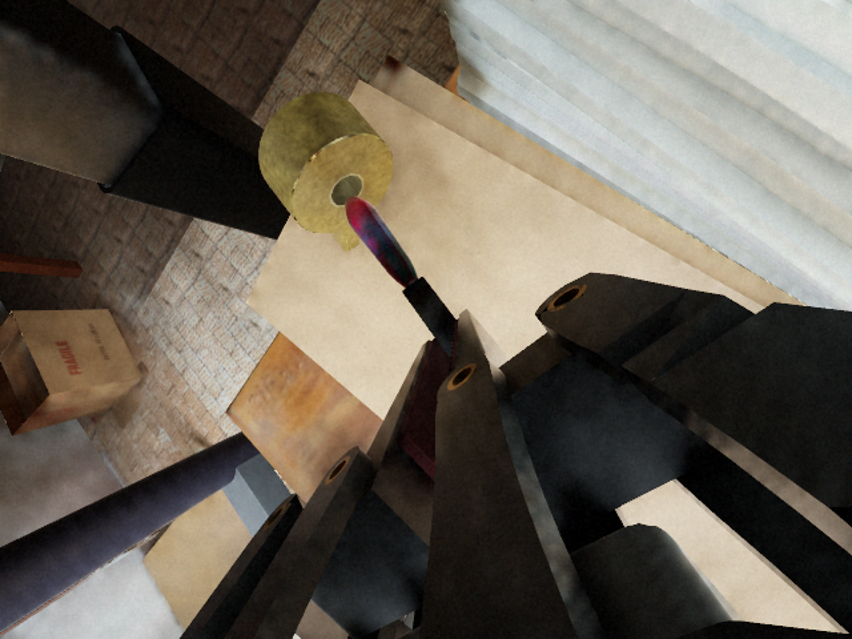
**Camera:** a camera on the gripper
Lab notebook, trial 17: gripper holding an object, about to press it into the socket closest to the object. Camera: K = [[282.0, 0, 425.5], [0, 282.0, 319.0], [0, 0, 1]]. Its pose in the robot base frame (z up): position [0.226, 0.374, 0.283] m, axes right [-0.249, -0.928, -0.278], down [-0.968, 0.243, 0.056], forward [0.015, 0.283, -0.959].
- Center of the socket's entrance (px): (347, 191)
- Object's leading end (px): (352, 203)
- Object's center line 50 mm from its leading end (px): (400, 268)
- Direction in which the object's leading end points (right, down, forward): [-0.56, -0.77, 0.30]
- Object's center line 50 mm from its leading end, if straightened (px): (407, 271)
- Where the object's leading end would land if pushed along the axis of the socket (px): (342, 190)

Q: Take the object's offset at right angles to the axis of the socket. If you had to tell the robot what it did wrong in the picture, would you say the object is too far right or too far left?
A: I'd say it's too far left.

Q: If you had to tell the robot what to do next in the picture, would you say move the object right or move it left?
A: I'd say move it right.

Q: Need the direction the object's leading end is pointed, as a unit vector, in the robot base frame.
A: [0.89, 0.42, -0.18]

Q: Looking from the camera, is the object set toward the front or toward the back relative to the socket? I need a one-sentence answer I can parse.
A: It is set toward the front.

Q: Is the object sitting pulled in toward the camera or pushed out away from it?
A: Pulled in toward the camera, 2.7 mm.

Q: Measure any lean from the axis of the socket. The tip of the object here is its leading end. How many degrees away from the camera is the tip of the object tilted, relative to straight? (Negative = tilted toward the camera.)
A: 10.1°

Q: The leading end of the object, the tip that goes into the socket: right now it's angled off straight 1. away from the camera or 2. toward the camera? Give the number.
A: 1

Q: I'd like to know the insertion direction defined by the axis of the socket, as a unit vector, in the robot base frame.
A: [0.91, 0.42, 0.00]

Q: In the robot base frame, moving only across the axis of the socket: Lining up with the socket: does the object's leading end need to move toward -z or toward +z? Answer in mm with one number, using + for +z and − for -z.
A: -3.0
